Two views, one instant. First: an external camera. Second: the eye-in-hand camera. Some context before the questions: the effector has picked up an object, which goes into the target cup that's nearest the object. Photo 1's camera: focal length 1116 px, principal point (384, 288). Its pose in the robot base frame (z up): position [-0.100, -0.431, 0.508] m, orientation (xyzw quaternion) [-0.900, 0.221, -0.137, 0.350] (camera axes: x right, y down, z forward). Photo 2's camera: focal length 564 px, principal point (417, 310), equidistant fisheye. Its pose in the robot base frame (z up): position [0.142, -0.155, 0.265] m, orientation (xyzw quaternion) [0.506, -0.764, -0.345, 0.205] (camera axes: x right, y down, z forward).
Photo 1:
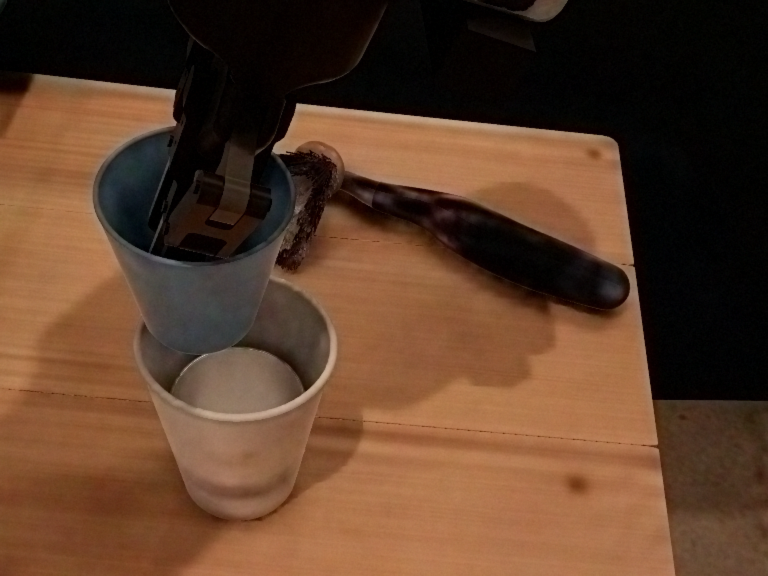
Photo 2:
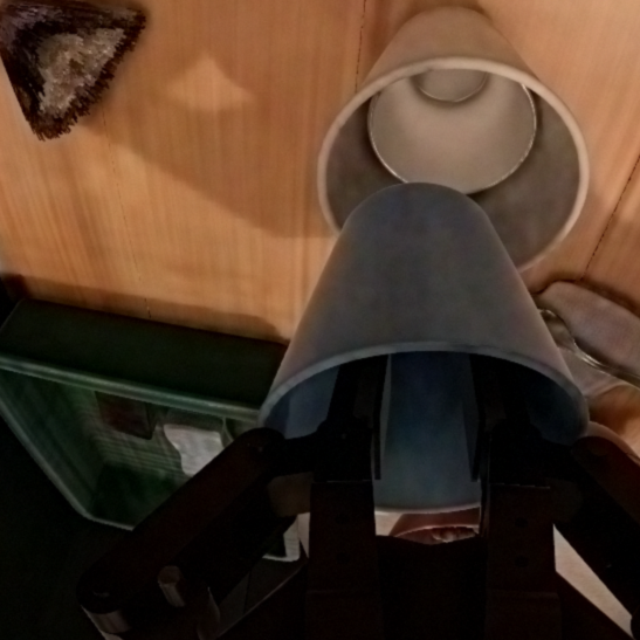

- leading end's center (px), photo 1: (200, 312)
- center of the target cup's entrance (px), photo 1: (236, 340)
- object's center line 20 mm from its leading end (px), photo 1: (199, 285)
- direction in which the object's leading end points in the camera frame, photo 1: [-0.10, 0.65, 0.75]
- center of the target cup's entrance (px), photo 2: (453, 191)
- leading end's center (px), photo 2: (417, 241)
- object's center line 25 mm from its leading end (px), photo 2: (418, 293)
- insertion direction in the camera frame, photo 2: [0.04, -0.73, 0.68]
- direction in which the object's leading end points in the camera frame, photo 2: [-0.02, -0.73, 0.68]
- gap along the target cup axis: 7 mm
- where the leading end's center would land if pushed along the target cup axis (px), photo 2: (417, 229)
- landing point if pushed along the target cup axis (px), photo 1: (200, 322)
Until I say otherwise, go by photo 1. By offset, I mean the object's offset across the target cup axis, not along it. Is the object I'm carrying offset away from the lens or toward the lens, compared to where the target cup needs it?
It's offset away from the lens.
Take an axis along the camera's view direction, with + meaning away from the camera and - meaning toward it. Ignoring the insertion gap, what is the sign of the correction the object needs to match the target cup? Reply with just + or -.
-
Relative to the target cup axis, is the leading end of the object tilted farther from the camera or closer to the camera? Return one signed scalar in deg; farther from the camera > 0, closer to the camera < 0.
3
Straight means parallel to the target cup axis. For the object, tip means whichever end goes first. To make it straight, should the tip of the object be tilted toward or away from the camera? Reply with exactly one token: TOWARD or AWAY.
TOWARD
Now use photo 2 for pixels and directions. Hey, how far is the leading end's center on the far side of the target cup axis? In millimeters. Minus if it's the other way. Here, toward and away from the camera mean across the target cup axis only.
17
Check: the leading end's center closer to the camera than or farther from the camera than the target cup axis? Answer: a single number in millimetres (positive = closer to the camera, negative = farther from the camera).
-17
